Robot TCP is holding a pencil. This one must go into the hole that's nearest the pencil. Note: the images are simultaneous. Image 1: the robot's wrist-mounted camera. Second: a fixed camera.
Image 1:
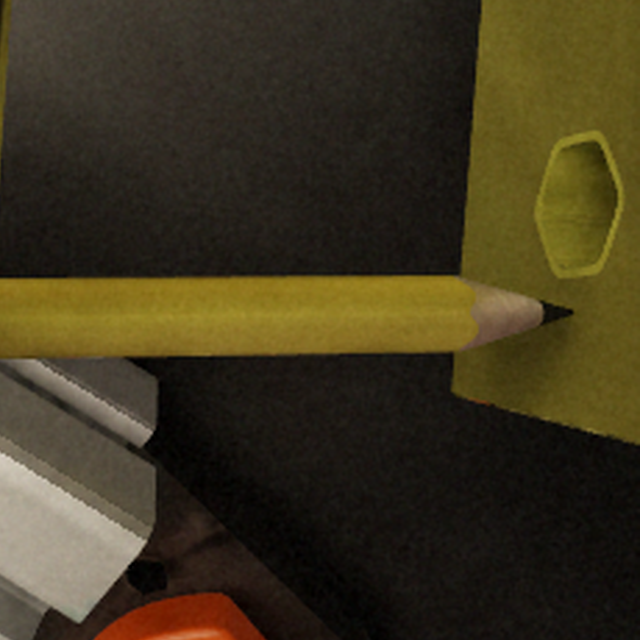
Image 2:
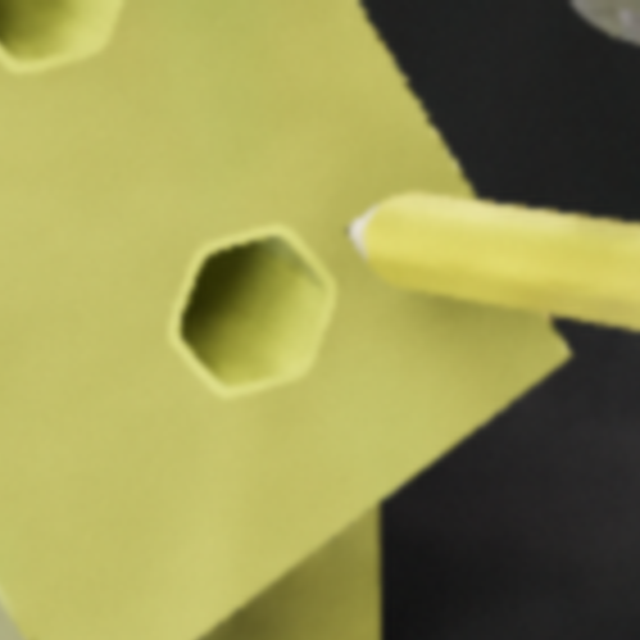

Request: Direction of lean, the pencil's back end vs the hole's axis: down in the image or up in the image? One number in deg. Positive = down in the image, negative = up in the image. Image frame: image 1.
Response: +4

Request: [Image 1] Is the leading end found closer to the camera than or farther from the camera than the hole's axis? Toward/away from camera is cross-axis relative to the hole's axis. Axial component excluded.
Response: Closer

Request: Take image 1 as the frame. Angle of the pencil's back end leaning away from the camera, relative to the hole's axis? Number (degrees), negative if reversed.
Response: -10

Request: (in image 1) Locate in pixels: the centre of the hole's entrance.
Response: (577, 205)

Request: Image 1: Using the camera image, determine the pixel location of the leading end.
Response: (571, 312)

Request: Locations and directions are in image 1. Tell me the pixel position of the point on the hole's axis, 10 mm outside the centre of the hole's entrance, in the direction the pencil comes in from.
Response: (468, 196)

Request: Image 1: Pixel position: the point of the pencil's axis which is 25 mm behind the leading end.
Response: (321, 315)

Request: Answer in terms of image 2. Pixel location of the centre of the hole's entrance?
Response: (253, 311)

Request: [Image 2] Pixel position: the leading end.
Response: (348, 230)

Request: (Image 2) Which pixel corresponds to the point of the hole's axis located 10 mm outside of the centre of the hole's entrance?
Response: (303, 344)

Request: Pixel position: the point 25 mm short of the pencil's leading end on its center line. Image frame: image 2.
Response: (468, 249)

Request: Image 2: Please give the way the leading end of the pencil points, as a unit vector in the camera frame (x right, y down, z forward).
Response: [-0.38, -0.12, 0.92]

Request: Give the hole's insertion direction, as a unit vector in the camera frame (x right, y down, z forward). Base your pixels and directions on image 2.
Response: [-0.42, -0.30, 0.86]

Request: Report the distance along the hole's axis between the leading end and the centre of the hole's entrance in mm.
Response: 0.3 mm

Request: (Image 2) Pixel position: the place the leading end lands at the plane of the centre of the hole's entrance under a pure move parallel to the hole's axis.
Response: (346, 229)

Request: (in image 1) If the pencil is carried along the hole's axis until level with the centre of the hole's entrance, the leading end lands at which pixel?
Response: (574, 312)
